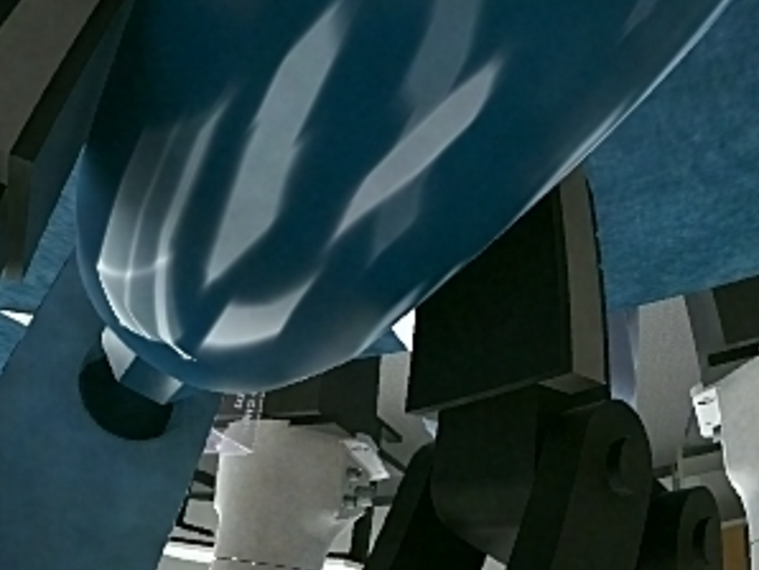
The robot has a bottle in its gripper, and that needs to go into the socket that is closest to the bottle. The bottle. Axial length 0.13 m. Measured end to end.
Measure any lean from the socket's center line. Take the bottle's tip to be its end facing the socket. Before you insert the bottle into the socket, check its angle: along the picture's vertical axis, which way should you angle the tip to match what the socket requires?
Up
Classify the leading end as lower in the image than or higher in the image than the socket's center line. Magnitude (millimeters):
higher, 3.3 mm
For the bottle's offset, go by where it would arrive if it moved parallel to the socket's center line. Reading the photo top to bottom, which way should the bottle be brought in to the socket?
Toward the bottom
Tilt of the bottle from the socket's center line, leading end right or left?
left
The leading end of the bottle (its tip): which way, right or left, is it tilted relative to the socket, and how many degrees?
Left, 3°
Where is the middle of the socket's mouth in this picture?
(138, 382)
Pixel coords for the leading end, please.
(161, 346)
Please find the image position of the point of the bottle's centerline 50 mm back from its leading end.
(296, 153)
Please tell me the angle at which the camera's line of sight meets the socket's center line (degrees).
20°
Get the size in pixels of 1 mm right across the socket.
5.2
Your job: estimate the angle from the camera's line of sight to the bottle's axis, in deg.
30°
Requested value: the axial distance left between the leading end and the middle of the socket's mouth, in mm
12.2 mm
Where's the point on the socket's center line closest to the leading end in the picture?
(152, 362)
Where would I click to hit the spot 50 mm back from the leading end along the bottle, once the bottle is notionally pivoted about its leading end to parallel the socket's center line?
(281, 180)
